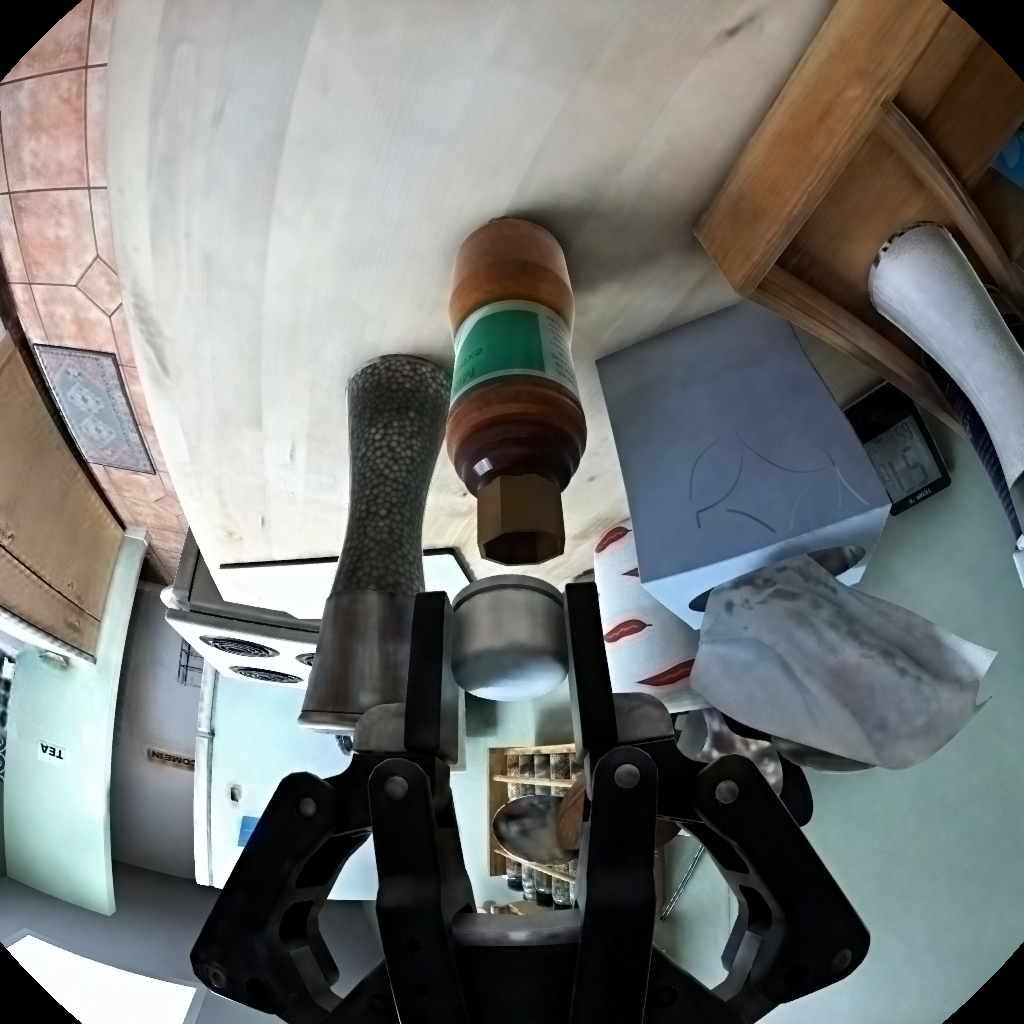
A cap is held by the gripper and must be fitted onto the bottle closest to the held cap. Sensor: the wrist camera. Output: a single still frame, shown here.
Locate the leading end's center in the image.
[508, 611]
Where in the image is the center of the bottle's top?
[522, 549]
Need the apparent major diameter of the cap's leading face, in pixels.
116
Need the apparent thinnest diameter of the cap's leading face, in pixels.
70
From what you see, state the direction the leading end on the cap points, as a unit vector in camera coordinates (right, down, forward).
[-0.03, -0.65, 0.76]
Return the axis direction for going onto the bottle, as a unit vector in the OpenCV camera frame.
[-0.04, -0.87, 0.49]
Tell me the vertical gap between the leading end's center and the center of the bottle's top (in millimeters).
16.8
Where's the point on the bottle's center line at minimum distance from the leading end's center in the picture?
[525, 608]
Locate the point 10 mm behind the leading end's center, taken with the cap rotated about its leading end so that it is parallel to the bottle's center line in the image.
[510, 649]
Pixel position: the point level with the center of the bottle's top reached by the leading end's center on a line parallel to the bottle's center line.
[506, 552]
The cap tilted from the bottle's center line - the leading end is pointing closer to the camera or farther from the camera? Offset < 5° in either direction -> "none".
Farther
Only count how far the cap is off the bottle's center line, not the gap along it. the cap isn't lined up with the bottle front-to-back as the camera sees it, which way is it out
back, away from the camera
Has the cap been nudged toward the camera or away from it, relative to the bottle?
Away from it
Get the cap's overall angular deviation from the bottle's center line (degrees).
20
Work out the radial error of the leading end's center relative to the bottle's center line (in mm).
4.6
